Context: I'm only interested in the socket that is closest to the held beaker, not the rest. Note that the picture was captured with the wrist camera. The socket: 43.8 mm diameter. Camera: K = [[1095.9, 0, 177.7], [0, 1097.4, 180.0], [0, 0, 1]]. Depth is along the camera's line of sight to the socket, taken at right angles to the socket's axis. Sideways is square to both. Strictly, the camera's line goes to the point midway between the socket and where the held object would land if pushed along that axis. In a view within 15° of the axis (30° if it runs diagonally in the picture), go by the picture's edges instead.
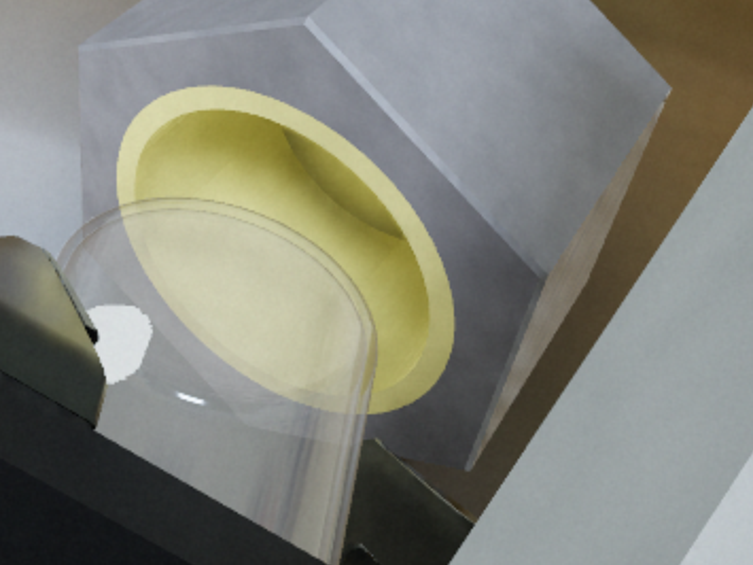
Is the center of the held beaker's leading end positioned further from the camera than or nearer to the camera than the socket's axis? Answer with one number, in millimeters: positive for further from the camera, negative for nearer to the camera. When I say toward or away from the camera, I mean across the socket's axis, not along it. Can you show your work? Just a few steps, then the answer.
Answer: Leading end at [217, 300], socket at [270, 260]
Gap along the axis ≈ 7.5 mm
Pushed straight in, it lands at [250, 266]
Its miss has a component of 18.1 px further from the camera
Scale that way ≈ 4.77 px/mm
Offset = 18.1 / 4.77 = 3.8 mm
Final answer: +3.8

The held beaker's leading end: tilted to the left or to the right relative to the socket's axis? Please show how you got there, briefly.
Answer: Leading end at [217, 300]
20 mm back along its center line: [174, 434]
If it were straight, that would be at [118, 405]
The difference has a component of 60.0 px to the right
At about 8.88 px/mm, that's 60.0 / 8.88 = 6.8 mm
Its rear end leans asin(6.8 / 20) = 20° that way, so its leading end points to the left
Final answer: left
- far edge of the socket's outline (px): [205, 328]
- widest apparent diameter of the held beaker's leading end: 310 px
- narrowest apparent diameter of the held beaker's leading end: 191 px
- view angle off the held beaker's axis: 52°
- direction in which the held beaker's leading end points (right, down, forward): [0.27, -0.68, 0.68]
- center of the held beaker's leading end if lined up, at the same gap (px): [237, 295]
